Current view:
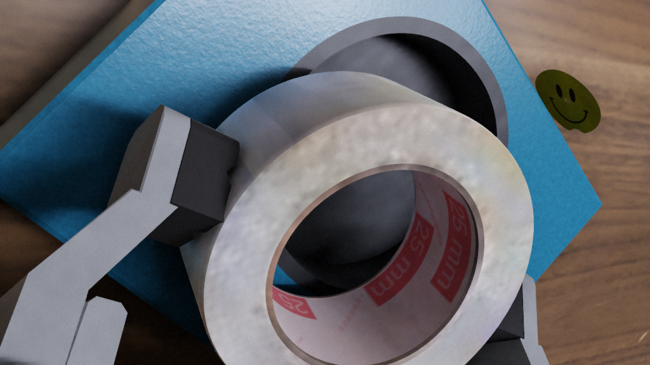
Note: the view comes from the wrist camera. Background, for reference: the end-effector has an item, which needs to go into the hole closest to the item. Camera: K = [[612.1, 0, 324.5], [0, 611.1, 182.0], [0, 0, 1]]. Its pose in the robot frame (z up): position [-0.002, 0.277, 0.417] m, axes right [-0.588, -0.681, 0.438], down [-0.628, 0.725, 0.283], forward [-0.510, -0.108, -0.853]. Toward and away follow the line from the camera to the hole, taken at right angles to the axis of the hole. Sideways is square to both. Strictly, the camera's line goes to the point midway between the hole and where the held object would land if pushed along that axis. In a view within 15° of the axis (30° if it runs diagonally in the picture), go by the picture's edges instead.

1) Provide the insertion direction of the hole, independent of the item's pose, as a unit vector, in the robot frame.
[0.00, 0.00, -1.00]
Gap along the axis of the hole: 11.2 mm
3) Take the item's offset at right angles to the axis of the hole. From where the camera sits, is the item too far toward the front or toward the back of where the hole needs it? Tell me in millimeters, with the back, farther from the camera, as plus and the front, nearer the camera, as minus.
-16.4 mm
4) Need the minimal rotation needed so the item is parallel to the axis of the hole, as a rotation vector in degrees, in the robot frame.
[7, -1, 0]
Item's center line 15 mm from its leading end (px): (353, 241)
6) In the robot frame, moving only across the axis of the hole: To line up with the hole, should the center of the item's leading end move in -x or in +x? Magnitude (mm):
11.7 mm -x
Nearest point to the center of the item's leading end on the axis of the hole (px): (415, 178)
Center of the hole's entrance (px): (390, 166)
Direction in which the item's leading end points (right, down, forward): [-0.34, -0.36, 0.87]
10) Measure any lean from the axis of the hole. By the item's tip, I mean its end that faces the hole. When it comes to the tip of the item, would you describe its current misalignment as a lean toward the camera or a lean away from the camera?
Away
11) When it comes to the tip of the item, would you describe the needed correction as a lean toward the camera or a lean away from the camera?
Toward
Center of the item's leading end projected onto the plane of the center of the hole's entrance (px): (307, 197)
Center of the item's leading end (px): (328, 212)
